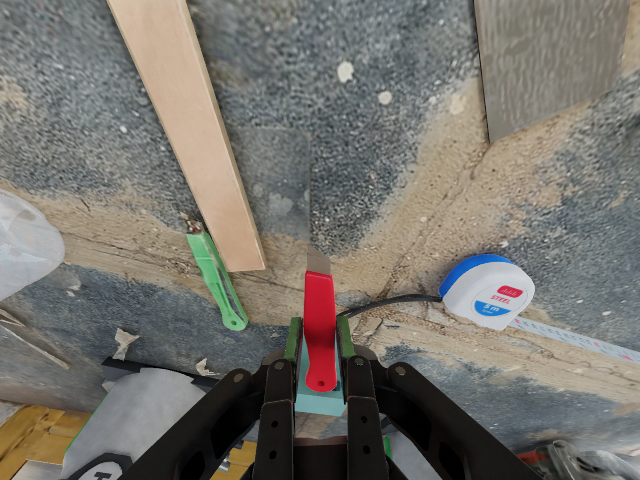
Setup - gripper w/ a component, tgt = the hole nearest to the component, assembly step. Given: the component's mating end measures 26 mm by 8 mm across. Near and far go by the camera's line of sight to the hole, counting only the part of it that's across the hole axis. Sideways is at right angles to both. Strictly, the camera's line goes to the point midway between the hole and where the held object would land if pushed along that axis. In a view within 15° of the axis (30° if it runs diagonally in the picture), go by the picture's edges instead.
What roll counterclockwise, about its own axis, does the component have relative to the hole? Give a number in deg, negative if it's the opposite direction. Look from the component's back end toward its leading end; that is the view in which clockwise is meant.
-2
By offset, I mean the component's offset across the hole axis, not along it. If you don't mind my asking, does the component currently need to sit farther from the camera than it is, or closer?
farther
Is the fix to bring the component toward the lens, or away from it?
Away from the lens, 12 mm.
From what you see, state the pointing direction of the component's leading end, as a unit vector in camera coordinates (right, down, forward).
[0.02, 0.89, 0.46]
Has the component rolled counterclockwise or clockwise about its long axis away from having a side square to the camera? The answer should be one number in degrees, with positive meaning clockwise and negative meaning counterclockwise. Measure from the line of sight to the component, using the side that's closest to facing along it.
5
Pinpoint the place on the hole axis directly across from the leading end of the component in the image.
[329, 376]
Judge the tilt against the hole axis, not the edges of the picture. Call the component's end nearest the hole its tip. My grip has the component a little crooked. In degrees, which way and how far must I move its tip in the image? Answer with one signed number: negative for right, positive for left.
13°
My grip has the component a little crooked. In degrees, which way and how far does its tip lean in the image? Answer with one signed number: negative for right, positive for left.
-13°
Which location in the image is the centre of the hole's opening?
[326, 384]
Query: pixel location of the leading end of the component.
[321, 388]
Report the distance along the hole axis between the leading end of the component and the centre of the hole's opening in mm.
13 mm
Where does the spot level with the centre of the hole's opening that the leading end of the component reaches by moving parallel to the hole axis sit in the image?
[318, 395]
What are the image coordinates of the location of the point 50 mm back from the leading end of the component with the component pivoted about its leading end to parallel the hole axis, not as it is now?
[334, 355]
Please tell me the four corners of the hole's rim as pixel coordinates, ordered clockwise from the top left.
[311, 376], [340, 380], [340, 391], [311, 387]
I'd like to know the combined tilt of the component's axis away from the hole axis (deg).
13°
